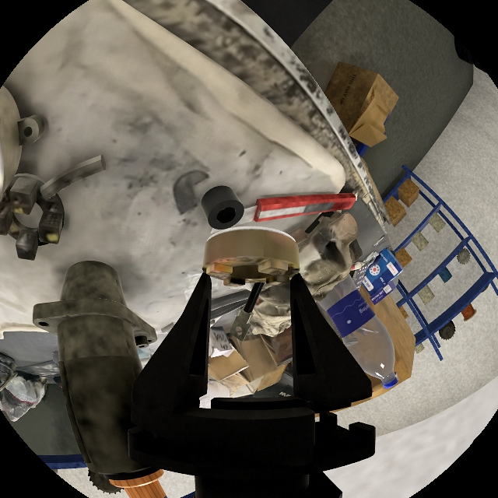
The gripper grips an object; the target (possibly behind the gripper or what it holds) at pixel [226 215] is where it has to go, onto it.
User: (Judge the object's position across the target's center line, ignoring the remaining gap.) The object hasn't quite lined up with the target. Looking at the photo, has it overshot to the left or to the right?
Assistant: It has overshot to the right.
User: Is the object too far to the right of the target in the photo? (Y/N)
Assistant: Y
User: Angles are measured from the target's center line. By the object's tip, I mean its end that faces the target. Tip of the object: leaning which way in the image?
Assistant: Right
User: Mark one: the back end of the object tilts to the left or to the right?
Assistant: left
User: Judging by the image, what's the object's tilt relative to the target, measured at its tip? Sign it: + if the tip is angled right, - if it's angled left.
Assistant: 28°
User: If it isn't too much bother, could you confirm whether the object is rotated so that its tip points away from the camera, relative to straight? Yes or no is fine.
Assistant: No
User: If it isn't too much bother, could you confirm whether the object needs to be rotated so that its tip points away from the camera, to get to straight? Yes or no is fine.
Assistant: Yes
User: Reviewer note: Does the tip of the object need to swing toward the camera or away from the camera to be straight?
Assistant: The tip needs to swing 6° away from the camera.
